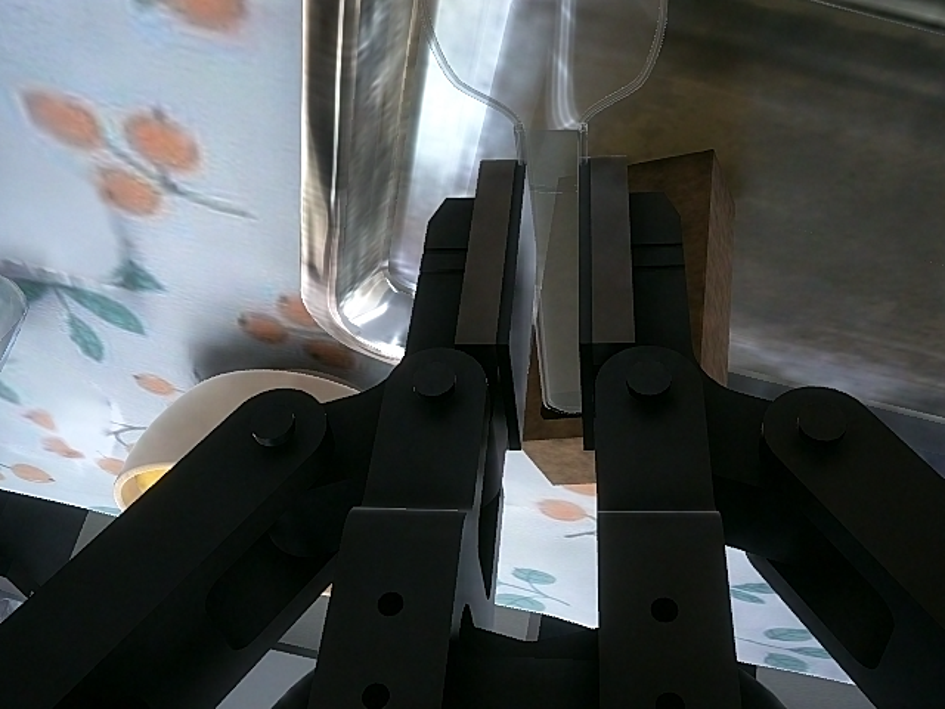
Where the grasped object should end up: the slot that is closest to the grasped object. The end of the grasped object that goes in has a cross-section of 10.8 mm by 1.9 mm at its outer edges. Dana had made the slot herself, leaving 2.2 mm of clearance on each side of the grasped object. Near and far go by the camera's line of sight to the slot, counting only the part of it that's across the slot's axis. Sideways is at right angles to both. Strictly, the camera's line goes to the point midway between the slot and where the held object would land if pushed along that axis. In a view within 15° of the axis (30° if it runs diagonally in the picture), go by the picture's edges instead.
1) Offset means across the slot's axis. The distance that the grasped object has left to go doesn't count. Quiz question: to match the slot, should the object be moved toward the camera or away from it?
Away from it
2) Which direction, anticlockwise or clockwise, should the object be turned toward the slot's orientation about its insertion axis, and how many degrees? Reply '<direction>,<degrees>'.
clockwise,3
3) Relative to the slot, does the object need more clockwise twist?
Yes.
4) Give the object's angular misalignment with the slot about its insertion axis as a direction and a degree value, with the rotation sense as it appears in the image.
anticlockwise 3 deg
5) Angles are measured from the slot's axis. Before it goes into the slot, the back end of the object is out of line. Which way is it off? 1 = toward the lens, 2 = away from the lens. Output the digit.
1
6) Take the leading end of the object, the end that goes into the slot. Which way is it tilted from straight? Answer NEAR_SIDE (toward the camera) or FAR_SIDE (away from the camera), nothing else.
FAR_SIDE
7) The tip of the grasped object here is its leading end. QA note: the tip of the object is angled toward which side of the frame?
Left
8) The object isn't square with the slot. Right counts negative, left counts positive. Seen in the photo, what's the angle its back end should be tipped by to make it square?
14°
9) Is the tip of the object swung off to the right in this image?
No.
